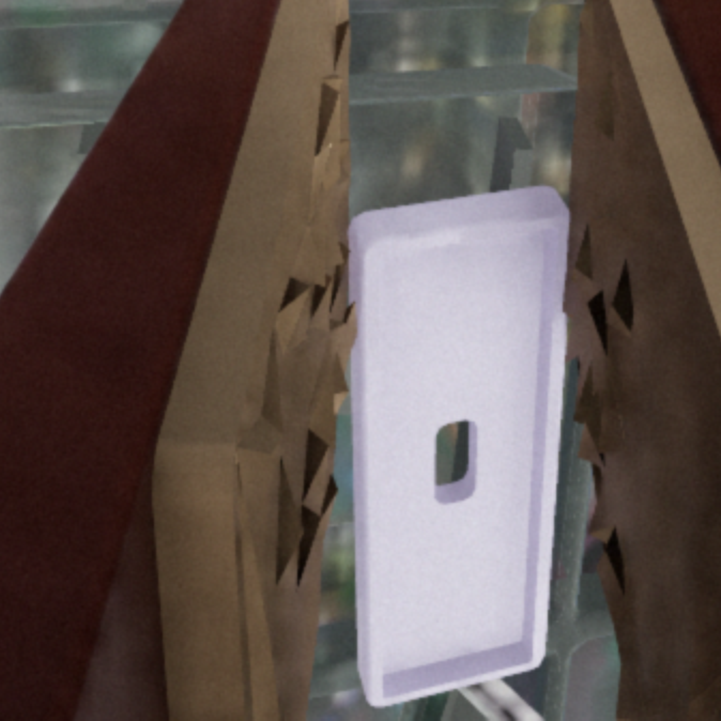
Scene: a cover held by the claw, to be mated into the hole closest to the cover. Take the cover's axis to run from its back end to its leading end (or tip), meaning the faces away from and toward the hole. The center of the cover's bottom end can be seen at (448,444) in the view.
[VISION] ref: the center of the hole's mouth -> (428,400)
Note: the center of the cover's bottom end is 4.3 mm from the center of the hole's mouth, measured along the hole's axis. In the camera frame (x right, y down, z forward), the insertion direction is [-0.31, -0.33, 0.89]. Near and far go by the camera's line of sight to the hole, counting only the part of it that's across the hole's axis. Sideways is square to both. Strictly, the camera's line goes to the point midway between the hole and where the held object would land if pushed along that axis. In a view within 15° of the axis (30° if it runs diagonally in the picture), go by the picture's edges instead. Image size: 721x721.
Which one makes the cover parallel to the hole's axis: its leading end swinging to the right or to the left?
Left

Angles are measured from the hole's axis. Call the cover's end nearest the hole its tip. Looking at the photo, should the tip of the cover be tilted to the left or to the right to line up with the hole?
To the left.

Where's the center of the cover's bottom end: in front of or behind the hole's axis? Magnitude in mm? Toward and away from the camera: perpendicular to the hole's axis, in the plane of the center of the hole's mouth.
Behind, 0.2 mm
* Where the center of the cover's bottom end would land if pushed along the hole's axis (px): (427,403)

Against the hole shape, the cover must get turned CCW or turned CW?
CW

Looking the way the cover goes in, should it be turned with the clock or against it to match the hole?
With it
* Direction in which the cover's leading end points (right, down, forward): [-0.28, -0.43, 0.86]

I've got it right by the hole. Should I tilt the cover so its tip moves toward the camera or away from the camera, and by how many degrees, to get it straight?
Tip away from the camera, 5°

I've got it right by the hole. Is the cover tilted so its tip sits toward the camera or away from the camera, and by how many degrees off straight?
Tip toward the camera, 5°
